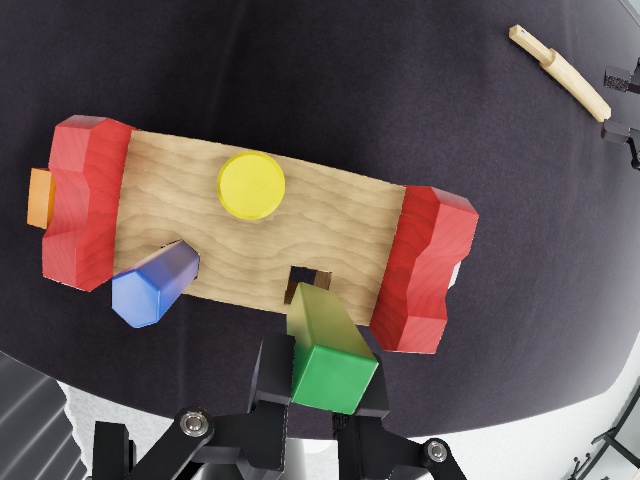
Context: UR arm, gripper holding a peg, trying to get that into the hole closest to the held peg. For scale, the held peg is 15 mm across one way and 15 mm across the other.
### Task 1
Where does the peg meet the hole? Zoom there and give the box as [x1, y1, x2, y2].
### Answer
[220, 200, 440, 420]
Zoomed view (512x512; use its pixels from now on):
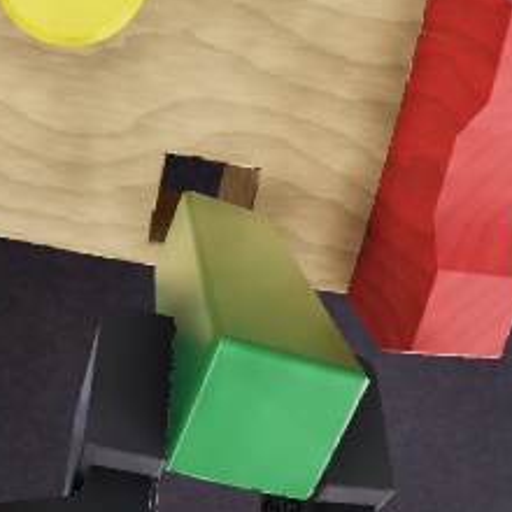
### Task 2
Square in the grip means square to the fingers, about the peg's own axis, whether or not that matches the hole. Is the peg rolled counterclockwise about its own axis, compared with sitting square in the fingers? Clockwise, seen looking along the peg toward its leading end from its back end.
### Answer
no
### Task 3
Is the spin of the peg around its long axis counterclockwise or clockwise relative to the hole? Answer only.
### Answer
clockwise
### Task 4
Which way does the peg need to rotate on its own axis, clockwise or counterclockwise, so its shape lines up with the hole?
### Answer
counterclockwise
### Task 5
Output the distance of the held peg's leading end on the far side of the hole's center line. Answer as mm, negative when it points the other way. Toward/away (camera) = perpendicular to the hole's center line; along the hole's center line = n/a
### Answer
+4.9
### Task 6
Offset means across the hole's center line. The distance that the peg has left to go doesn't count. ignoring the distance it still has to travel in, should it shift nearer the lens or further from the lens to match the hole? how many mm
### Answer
nearer the lens, 4.9 mm
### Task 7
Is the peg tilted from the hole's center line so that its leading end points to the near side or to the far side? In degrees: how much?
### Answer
far side, 5.2°
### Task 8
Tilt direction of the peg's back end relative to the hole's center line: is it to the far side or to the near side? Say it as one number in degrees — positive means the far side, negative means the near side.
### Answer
-5.2
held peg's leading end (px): (212, 244)
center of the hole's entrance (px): (203, 206)
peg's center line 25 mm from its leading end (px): (230, 305)
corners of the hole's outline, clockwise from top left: (166, 152), (260, 169), (238, 256), (147, 241)
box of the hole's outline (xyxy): [147, 152, 260, 256]
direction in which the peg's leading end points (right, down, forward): [-0.11, -0.10, 0.99]
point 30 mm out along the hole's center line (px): (228, 286)
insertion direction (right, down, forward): [-0.14, -0.18, 0.97]
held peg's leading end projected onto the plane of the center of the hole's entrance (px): (209, 233)
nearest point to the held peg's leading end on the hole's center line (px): (206, 216)
